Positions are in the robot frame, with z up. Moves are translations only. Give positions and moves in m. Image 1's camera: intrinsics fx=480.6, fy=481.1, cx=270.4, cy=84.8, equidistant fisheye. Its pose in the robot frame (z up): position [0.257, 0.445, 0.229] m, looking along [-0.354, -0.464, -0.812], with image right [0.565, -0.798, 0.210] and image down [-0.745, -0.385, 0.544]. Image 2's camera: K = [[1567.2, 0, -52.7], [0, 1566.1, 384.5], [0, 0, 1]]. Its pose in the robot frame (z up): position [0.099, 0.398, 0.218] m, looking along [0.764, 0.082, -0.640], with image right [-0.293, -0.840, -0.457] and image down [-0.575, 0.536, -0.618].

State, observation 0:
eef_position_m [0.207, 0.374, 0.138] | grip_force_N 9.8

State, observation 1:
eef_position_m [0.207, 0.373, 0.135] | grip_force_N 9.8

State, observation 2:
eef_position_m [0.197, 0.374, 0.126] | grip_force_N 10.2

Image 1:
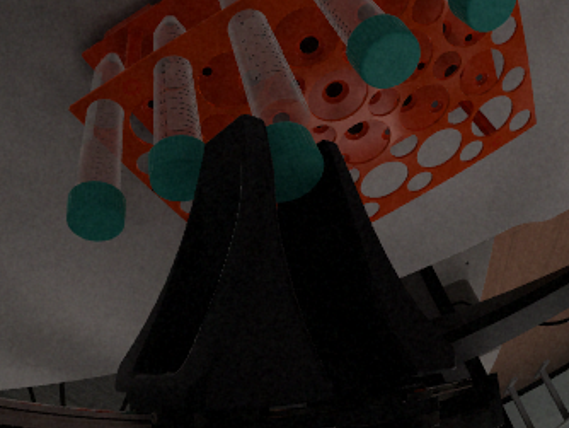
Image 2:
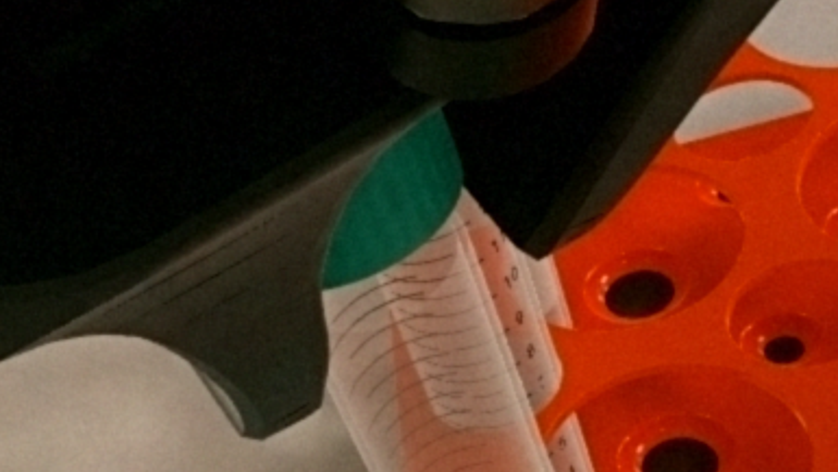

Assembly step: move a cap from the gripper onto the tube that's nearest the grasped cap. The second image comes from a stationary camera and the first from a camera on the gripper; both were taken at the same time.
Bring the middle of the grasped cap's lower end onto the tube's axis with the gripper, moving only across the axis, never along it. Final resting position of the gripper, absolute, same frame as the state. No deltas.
[0.201, 0.372, 0.126]

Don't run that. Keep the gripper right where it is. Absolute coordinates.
[0.197, 0.374, 0.126]
